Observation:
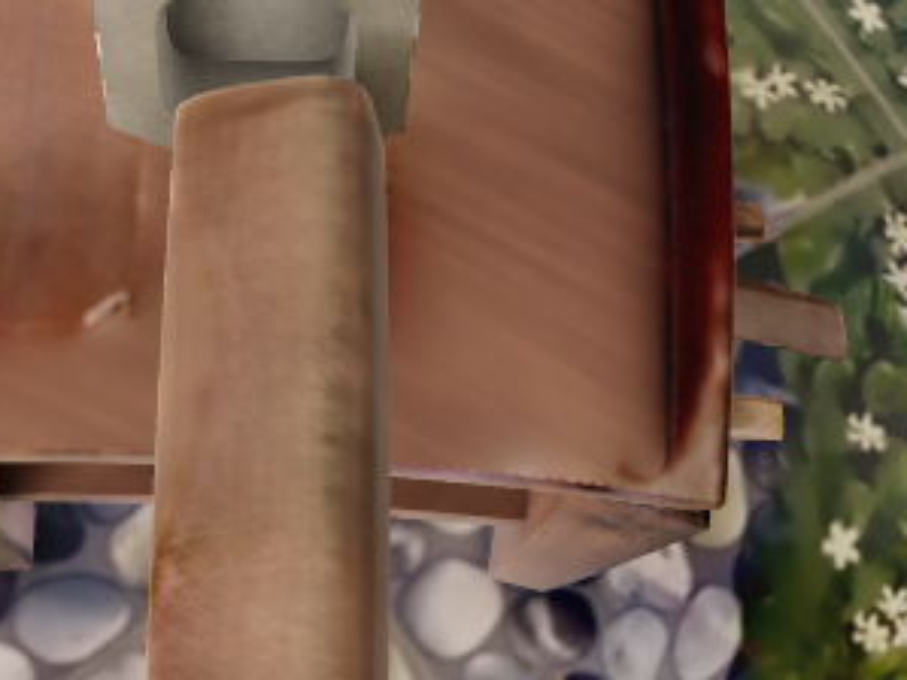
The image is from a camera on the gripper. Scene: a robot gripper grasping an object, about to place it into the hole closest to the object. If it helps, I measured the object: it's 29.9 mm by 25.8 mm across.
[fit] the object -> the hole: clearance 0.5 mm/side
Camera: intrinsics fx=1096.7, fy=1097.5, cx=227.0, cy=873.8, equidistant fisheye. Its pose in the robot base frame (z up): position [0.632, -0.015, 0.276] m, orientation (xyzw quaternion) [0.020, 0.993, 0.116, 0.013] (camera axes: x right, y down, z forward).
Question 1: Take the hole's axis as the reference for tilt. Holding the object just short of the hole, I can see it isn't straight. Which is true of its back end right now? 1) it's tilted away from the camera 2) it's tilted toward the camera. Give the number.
1
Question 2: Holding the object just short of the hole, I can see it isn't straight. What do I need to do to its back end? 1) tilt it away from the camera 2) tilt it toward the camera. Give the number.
2
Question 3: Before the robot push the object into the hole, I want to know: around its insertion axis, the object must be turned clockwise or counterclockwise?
Clockwise
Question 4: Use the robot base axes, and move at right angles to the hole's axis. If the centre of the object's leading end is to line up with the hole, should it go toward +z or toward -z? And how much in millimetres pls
+z, 5.4 mm
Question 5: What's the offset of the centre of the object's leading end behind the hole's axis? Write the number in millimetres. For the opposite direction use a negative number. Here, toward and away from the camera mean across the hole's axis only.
6.1
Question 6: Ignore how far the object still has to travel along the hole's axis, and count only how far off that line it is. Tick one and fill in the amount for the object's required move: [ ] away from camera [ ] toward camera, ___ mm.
Toward camera, 6.1 mm
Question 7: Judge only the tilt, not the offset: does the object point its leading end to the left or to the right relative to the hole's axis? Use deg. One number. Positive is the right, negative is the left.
1
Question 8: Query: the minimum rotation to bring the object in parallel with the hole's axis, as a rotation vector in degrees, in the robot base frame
[13, -1, 0]
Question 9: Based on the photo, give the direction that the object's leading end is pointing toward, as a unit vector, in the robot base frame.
[-0.07, -0.97, -0.23]
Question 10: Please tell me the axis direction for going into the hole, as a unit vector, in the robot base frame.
[-0.06, -0.90, -0.44]
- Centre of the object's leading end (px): (283, 119)
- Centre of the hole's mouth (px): (256, 61)
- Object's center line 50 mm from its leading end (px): (277, 392)
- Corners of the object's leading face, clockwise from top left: (177, 88), (354, 64), (380, 153), (221, 170)
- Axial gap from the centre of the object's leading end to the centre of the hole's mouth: 8.4 mm
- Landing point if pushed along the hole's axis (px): (283, 90)
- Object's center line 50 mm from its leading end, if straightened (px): (283, 349)
